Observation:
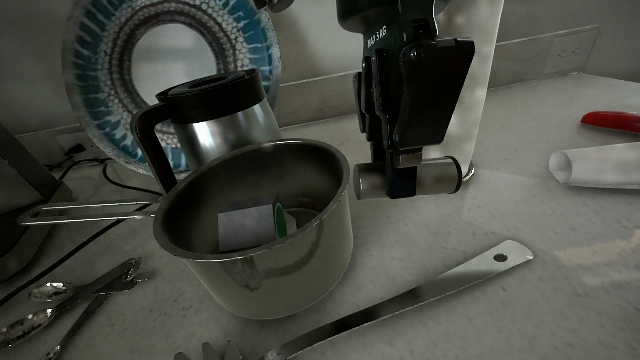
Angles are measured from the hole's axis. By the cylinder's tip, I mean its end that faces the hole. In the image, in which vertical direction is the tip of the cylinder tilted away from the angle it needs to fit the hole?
Up
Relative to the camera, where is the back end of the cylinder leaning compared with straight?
Away from the camera
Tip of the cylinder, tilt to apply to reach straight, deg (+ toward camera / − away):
-4°
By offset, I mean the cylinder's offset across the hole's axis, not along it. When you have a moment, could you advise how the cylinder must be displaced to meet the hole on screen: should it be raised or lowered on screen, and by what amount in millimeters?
Lowered, 26 mm
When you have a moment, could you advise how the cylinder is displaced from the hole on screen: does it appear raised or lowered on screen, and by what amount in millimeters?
Raised, 26 mm
